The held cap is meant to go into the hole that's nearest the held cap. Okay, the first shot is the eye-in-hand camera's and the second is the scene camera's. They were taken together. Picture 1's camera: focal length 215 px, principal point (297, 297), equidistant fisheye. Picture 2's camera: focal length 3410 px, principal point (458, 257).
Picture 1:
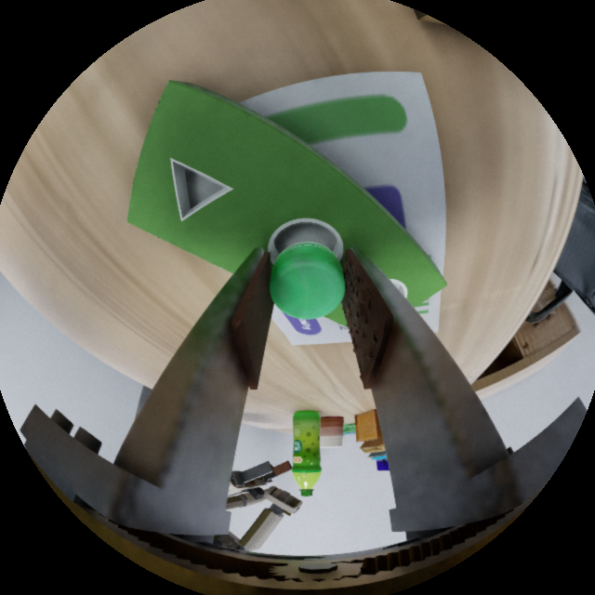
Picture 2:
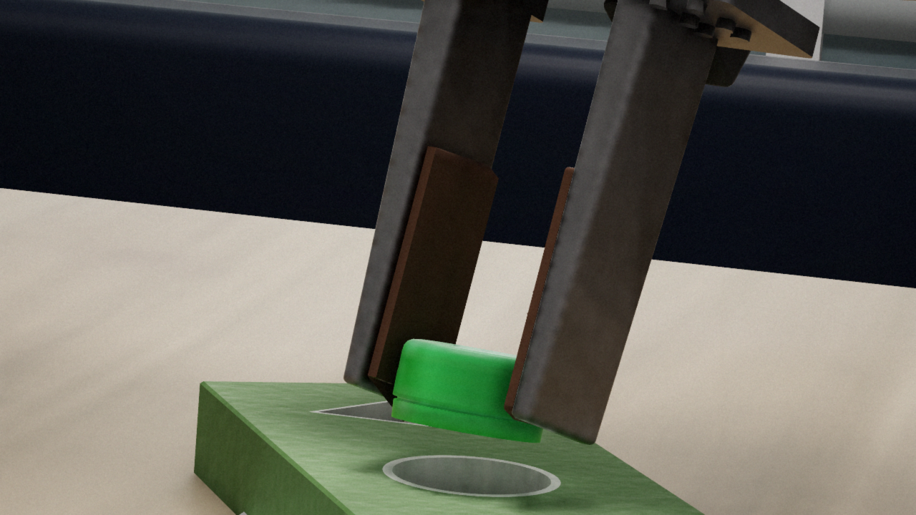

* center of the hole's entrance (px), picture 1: (305, 251)
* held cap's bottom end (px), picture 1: (307, 272)
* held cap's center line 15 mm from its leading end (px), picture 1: (307, 293)
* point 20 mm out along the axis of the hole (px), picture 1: (306, 282)
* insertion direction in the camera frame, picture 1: [0.01, -0.75, 0.66]
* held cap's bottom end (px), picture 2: (465, 429)
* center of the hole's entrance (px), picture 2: (471, 475)
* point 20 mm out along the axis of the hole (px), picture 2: (479, 374)
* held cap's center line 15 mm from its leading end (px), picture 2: (479, 352)
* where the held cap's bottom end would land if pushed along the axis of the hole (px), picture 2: (461, 478)
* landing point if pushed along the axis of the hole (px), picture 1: (306, 258)
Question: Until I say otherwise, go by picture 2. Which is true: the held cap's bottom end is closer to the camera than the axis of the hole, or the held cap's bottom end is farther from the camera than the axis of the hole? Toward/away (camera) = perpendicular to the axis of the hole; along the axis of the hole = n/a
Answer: closer
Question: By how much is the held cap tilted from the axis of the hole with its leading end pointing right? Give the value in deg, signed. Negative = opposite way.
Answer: -5.4
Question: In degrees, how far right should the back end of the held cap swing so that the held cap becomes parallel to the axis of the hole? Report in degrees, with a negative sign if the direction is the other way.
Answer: -5.4
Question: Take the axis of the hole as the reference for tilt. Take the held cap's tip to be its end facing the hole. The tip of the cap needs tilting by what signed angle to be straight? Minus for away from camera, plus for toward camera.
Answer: -9.1°
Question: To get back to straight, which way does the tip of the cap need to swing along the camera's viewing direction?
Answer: Away from the camera
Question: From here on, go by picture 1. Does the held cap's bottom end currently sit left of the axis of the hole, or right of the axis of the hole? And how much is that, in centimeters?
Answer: 0.0 cm
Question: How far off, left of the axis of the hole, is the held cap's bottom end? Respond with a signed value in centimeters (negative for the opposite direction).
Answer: 0.0
